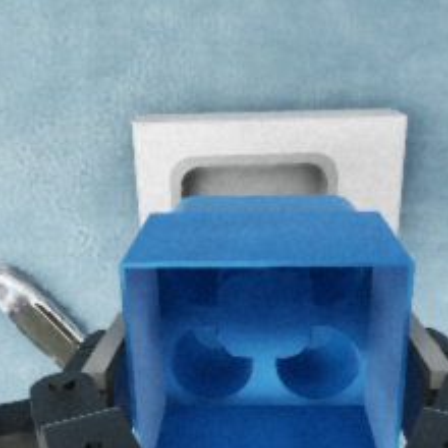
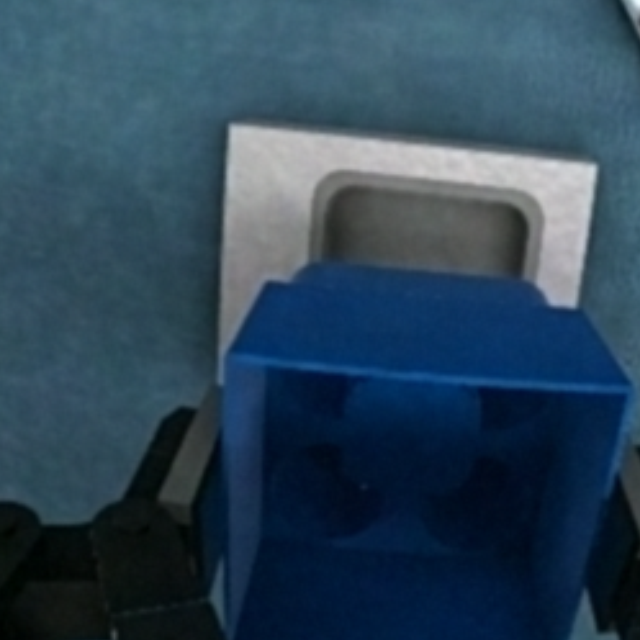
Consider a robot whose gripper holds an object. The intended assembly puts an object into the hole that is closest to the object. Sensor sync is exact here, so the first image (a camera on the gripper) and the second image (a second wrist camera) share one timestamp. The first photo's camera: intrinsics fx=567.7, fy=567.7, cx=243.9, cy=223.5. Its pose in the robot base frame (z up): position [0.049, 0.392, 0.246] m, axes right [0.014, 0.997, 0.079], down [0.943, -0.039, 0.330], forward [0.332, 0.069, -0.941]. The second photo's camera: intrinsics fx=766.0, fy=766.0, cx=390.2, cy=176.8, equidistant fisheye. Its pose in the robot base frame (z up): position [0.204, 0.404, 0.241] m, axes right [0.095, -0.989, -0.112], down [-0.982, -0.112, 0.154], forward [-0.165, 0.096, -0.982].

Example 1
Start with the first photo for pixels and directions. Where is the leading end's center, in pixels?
[263, 283]
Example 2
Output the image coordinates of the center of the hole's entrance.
[255, 234]
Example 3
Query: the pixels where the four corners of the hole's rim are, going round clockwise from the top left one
[179, 166], [328, 162], [323, 295], [186, 302]
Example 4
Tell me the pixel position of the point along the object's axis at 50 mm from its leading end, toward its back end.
[265, 370]
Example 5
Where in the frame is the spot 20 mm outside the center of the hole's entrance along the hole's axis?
[260, 252]
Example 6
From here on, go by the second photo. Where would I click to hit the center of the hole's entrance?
[418, 291]
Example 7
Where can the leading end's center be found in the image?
[409, 391]
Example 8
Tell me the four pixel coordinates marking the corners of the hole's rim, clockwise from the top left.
[327, 181], [532, 204], [505, 394], [313, 369]
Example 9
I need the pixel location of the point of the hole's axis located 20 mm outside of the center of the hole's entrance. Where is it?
[413, 313]
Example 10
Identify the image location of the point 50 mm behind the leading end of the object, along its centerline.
[411, 517]
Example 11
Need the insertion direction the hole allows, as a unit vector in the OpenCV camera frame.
[0.11, -0.15, 0.98]
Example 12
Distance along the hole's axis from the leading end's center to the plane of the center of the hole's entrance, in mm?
59.0 mm
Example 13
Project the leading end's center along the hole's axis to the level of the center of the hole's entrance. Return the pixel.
[426, 309]
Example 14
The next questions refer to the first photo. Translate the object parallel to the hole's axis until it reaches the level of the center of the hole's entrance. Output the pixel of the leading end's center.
[248, 223]
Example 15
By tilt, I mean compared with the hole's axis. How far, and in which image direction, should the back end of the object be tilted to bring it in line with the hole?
5° to the right
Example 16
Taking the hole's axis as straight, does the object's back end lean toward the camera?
yes
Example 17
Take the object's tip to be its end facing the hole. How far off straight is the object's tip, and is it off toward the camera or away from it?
2°, away from the camera
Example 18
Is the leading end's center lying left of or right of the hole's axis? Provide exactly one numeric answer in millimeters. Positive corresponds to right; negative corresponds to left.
-1.6
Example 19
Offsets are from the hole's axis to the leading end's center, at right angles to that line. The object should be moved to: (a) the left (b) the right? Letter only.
b
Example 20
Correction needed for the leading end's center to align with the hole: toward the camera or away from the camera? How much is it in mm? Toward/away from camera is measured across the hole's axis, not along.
away, 5.8 mm
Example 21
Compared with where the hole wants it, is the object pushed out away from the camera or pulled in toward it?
Pulled in
